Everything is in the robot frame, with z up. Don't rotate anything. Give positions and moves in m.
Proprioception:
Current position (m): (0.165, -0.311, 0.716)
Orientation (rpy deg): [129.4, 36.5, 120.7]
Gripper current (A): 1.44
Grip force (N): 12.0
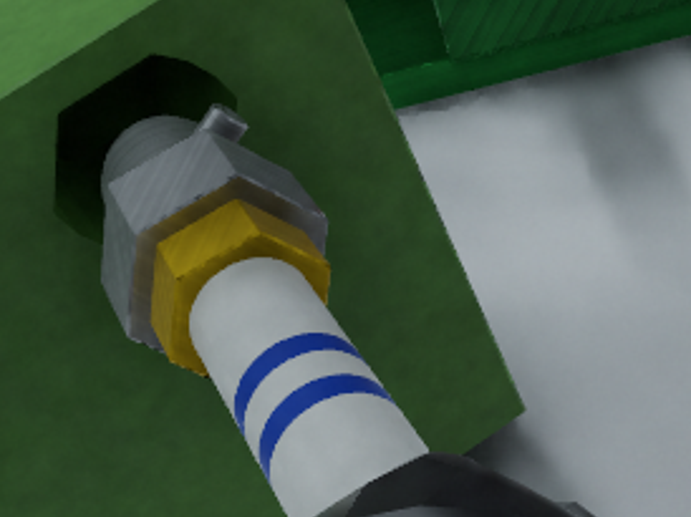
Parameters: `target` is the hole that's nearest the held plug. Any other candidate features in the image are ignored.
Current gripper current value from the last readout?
1.44 A
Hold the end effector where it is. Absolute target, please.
(0.165, -0.311, 0.716)
